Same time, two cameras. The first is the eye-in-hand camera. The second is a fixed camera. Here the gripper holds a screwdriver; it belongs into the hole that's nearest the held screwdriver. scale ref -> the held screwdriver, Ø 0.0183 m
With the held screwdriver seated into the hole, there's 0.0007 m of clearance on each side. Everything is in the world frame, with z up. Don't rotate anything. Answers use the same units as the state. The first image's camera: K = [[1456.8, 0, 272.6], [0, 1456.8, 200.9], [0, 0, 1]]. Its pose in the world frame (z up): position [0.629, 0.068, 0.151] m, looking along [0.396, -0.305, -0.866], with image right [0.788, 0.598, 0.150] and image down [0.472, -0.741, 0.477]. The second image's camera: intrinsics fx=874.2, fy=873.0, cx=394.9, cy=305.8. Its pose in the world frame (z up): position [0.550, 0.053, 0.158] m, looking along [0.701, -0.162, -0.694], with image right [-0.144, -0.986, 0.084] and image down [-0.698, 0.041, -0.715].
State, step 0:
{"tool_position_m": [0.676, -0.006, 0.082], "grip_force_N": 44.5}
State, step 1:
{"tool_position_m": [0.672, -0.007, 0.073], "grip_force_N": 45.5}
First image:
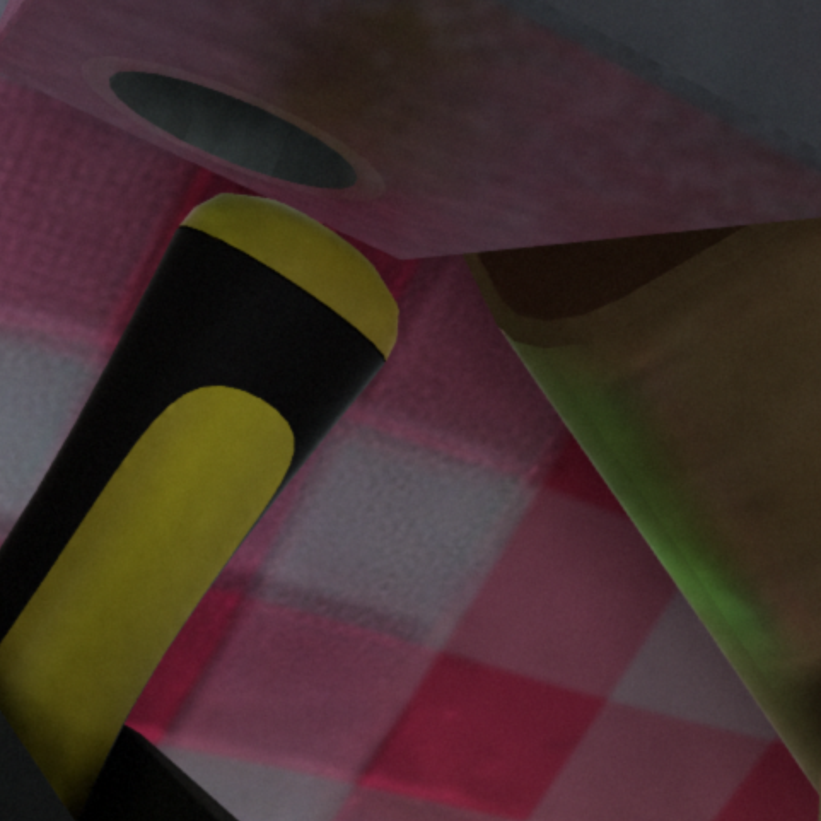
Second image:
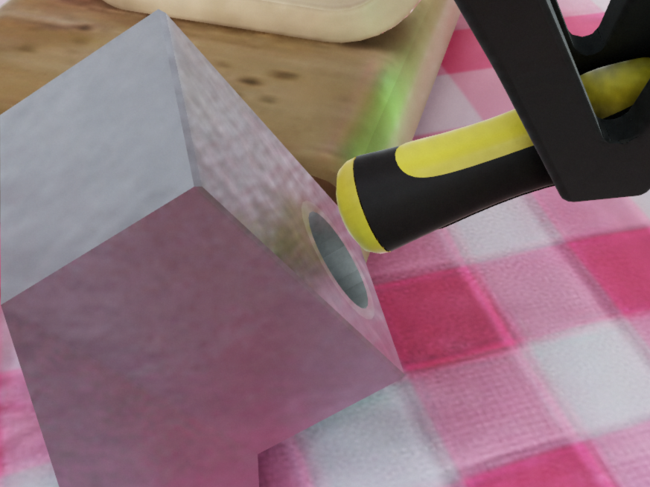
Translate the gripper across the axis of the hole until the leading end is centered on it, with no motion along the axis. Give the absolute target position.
[0.663, -0.008, 0.072]
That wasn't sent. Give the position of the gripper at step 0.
[0.676, -0.006, 0.082]
